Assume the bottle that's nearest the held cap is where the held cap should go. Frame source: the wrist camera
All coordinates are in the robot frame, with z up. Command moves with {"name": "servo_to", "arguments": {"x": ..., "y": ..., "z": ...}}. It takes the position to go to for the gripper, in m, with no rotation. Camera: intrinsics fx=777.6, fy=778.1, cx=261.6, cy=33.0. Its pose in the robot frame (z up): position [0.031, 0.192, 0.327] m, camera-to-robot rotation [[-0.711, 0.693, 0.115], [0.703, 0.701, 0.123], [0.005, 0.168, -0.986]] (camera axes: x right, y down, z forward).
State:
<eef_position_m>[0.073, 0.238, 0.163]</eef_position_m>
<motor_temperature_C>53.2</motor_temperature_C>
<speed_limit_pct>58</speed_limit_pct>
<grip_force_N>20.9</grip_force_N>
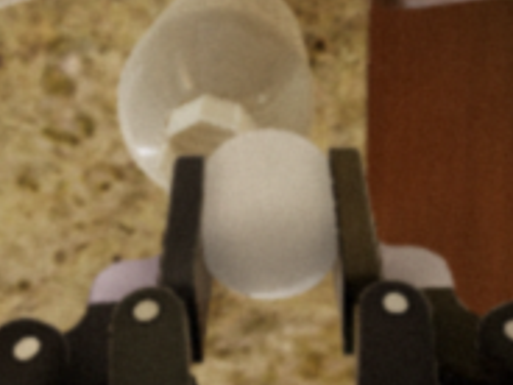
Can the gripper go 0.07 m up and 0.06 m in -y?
{"name": "servo_to", "arguments": {"x": 0.073, "y": 0.178, "z": 0.233}}
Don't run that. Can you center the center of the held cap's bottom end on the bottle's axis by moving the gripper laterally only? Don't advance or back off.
{"name": "servo_to", "arguments": {"x": 0.082, "y": 0.227, "z": 0.163}}
